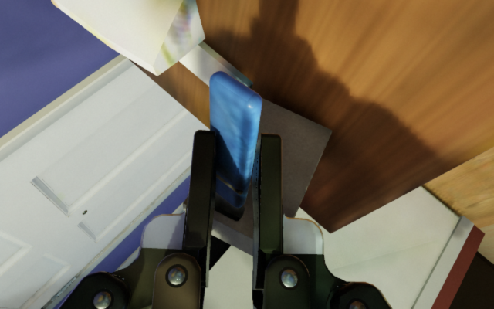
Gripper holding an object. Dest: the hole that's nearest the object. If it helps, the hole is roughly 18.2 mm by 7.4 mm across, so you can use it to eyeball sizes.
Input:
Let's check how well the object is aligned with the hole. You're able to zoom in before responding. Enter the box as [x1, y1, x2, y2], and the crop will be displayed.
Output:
[130, 60, 310, 240]
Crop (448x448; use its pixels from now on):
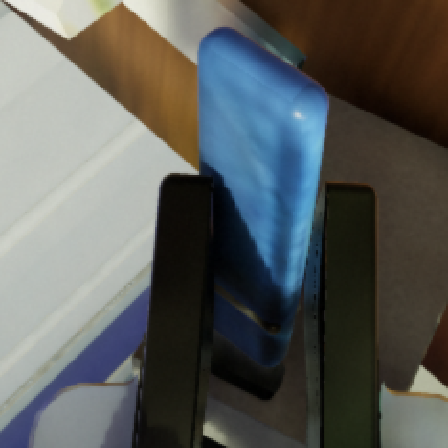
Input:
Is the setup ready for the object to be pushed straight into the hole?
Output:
No. Tilt the object's back end 10.1° closer to the camera, pivoting on its leading end. Turn it 14.7° counterclockwise, as seen from its back end. Then slide it straight in.
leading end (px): (240, 335)
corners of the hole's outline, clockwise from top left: (197, 321), (289, 367), (270, 404), (177, 356)
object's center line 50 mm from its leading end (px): (263, 112)
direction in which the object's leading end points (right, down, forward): [-0.10, 0.61, 0.79]
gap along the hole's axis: 13.6 mm
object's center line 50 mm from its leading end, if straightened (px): (267, 174)
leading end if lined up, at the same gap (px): (238, 333)
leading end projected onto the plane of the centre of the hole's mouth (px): (236, 363)
